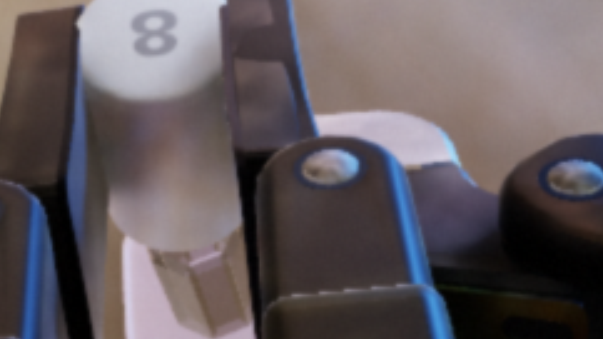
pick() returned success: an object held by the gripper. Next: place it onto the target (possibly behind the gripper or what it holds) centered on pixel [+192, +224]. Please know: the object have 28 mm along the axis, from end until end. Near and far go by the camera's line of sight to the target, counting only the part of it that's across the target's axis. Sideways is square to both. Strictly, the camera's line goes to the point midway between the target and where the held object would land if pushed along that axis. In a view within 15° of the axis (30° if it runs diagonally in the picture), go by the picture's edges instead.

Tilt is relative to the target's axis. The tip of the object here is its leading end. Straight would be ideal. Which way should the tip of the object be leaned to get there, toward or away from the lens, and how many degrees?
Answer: Away from the lens, 10°

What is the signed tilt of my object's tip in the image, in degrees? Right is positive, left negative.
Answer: -6°

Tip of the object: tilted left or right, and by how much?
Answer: Left by 6°

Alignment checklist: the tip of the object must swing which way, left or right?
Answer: right

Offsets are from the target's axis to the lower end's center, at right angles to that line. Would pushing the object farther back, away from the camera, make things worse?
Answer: No

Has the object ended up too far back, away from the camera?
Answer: No
